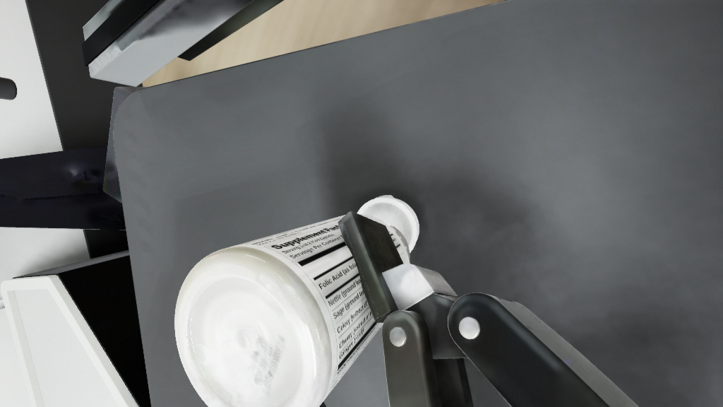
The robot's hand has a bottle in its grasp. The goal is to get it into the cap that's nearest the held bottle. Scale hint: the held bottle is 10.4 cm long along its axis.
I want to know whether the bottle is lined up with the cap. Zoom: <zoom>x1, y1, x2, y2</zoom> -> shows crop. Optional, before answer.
<zoom>160, 137, 430, 407</zoom>
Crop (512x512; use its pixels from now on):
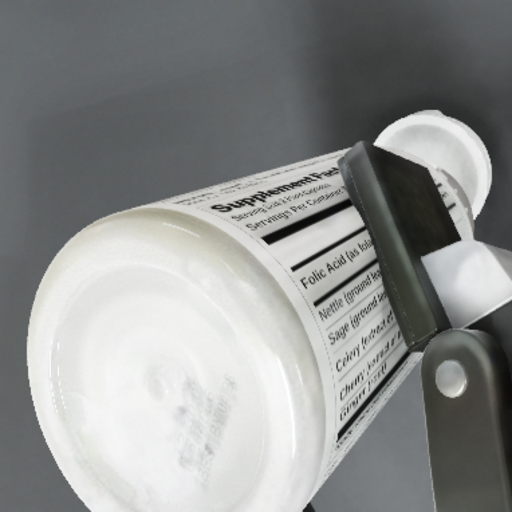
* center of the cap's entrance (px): (424,177)
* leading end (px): (413,220)
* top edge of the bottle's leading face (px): (414,159)
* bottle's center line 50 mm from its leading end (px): (333,273)
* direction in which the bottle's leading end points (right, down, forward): [0.39, -0.09, 0.92]
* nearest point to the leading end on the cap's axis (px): (396,195)
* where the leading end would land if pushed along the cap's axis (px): (439,200)
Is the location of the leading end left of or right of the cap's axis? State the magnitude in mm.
right, 5 mm
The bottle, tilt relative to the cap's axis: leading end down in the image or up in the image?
down
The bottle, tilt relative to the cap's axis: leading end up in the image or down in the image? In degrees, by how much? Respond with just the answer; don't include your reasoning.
down, 2°
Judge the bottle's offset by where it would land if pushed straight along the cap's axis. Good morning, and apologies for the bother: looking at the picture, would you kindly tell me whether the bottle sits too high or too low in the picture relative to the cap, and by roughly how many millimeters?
Too low, by 7 mm
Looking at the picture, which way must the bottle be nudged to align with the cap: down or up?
Up
